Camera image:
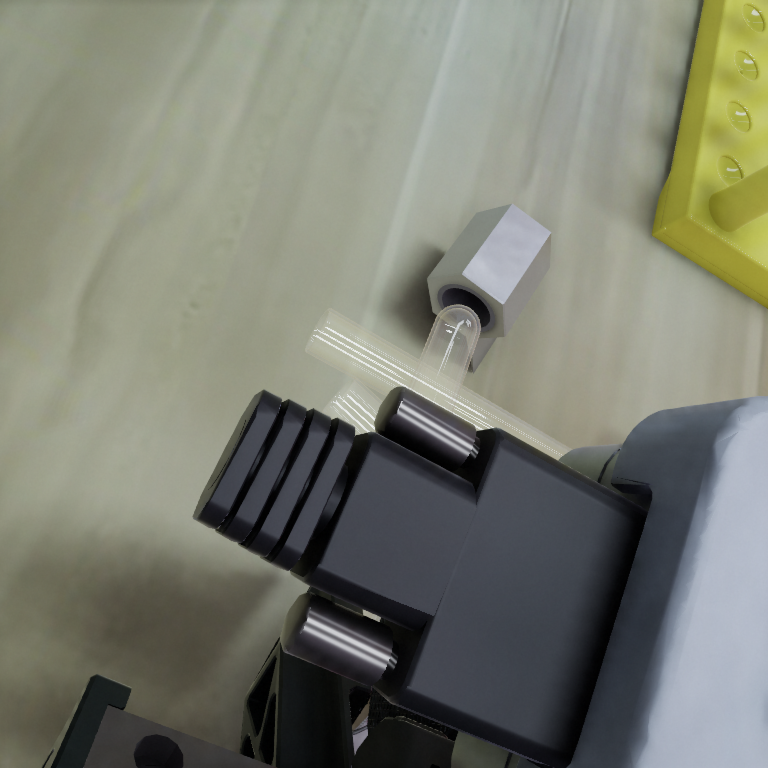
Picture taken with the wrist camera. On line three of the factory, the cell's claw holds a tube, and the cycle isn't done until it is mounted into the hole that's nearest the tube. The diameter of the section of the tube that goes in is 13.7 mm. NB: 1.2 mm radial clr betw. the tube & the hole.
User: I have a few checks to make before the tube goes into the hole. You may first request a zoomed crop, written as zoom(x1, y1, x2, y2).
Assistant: zoom(400, 250, 570, 420)
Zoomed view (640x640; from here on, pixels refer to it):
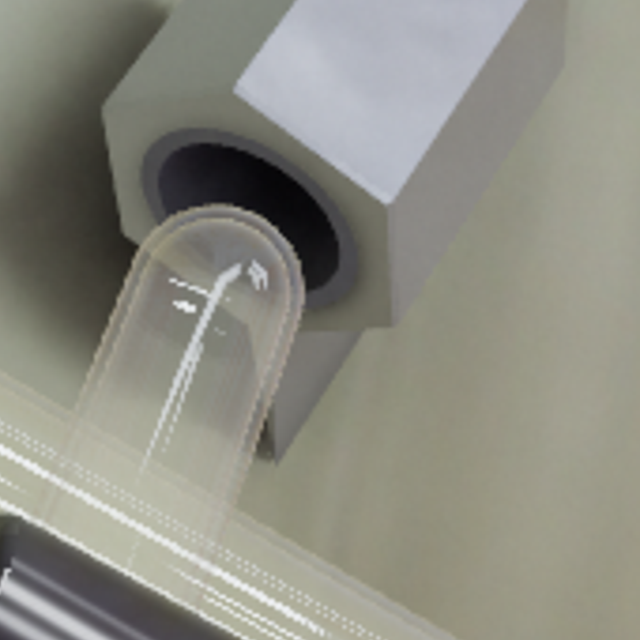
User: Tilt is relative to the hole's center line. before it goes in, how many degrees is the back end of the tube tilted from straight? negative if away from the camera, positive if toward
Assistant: -2.8°
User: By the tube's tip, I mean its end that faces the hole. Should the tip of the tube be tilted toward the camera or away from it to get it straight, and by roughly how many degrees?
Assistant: Away from the camera, 2.8°
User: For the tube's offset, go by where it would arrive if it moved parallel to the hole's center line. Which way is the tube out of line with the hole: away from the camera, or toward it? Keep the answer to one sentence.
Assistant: It is out of line toward the camera.
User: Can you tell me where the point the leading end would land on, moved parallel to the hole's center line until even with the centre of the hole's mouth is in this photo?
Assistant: (248, 212)
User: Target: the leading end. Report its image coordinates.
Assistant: (241, 221)
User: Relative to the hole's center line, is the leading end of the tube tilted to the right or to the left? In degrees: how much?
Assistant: Left, 12.5°
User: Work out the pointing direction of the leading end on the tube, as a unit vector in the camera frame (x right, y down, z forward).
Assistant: [0.35, -0.86, 0.38]
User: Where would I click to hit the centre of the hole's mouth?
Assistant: (247, 220)
